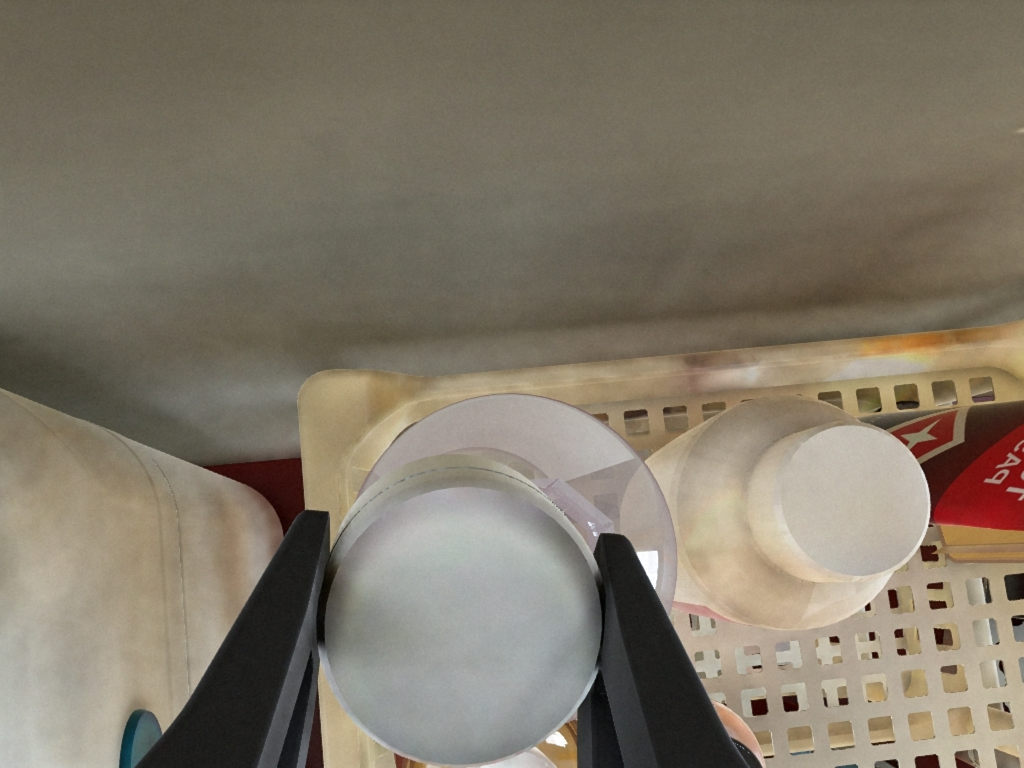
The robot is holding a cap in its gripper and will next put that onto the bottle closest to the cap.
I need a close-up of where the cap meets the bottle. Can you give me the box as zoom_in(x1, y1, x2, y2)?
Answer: zoom_in(230, 248, 750, 768)
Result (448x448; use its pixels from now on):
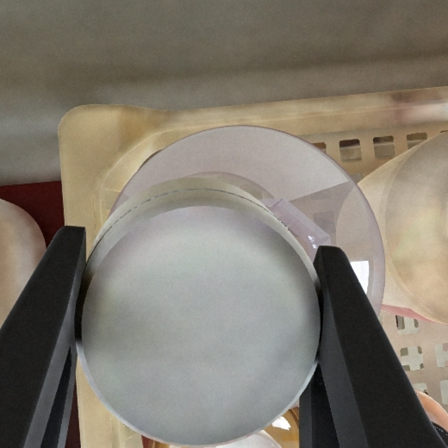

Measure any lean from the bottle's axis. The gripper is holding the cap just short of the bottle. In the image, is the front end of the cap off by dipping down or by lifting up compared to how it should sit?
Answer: up

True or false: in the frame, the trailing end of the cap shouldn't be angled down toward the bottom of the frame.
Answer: True

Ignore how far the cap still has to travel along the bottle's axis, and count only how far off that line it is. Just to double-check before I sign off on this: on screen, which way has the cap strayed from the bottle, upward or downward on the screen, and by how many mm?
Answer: Downward, 2 mm

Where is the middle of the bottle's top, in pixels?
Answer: [261, 273]

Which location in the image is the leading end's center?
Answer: [192, 284]

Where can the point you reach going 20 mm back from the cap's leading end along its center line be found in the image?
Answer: [198, 313]

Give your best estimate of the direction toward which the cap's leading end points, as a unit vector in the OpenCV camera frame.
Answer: [-0.10, 0.00, 1.00]

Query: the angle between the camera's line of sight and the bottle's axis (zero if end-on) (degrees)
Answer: 5°

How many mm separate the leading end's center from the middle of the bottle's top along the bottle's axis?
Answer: Unclear from nearly end-on: probably 12 to 29 mm. A look from the side would settle it.

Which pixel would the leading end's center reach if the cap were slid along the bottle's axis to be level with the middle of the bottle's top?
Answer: [191, 282]
